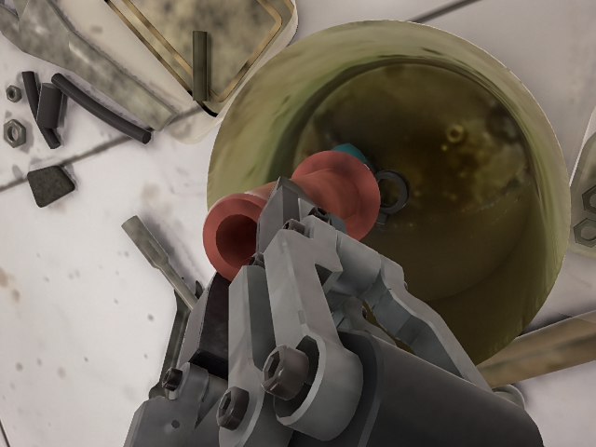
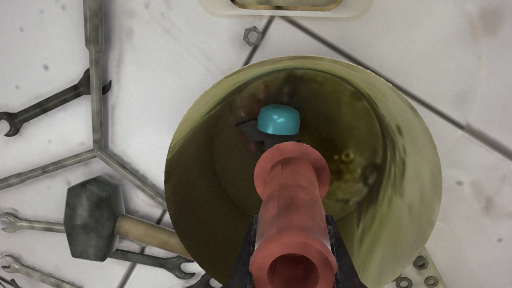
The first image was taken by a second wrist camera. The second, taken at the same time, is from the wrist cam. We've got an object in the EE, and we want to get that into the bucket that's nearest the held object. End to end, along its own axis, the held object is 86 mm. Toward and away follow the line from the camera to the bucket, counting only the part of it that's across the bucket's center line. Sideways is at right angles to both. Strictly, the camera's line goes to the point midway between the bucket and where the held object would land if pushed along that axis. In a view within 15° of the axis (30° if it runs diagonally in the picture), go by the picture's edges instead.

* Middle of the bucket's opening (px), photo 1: [363, 214]
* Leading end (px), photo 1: [334, 198]
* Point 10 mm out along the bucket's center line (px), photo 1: [357, 219]
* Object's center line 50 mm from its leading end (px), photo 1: [289, 219]
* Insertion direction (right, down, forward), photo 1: [0.39, -0.21, 0.90]
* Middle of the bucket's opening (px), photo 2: [296, 197]
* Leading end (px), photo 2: [291, 176]
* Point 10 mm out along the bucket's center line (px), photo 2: [296, 204]
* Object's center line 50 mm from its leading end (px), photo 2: [292, 219]
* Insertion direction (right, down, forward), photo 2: [0.11, -0.28, 0.95]
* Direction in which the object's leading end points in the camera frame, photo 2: [0.10, -0.27, 0.96]
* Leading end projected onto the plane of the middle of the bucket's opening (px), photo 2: [291, 174]
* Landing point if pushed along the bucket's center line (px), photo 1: [336, 197]

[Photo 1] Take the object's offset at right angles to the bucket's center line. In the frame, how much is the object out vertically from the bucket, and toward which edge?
13 mm, toward the top edge

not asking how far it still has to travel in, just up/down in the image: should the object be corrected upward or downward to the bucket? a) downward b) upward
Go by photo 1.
a

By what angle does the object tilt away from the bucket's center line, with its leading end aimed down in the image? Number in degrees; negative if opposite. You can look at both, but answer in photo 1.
0.7

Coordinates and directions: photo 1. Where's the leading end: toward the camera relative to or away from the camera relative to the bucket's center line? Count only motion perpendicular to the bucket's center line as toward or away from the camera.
Away
